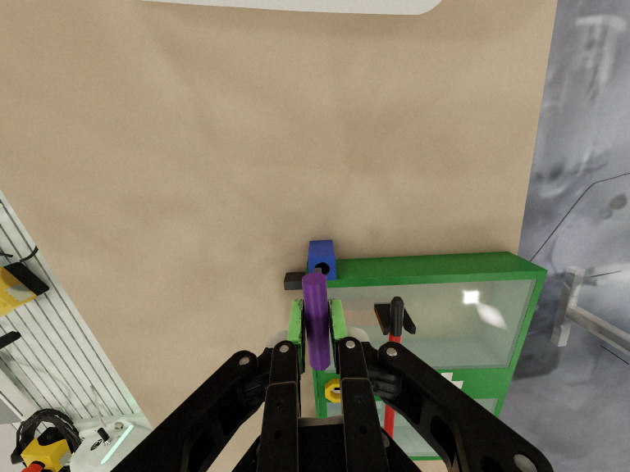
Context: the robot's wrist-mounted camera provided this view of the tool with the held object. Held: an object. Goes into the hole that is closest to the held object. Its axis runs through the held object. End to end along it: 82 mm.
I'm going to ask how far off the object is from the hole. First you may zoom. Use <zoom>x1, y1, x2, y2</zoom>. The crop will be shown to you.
<zoom>260, 230, 360, 330</zoom>
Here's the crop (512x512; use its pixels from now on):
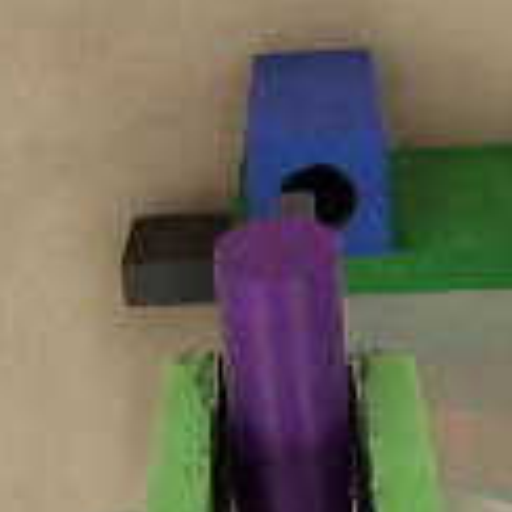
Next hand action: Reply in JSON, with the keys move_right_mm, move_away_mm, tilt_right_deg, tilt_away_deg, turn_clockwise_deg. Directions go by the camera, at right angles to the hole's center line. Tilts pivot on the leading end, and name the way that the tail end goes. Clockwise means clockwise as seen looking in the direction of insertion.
{"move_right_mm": 4.7, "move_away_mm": 2.7, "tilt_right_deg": 0, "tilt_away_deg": 0, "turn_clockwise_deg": 0}
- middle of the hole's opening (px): x=317, y=199
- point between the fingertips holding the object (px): x=289, y=424
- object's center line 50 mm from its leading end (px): x=293, y=362
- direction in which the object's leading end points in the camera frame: [0.01, -0.32, 0.95]
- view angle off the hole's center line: 28°
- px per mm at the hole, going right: 5.0
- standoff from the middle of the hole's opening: 7.4 mm
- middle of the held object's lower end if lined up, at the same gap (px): x=318, y=217
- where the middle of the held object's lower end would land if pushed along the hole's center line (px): x=294, y=188
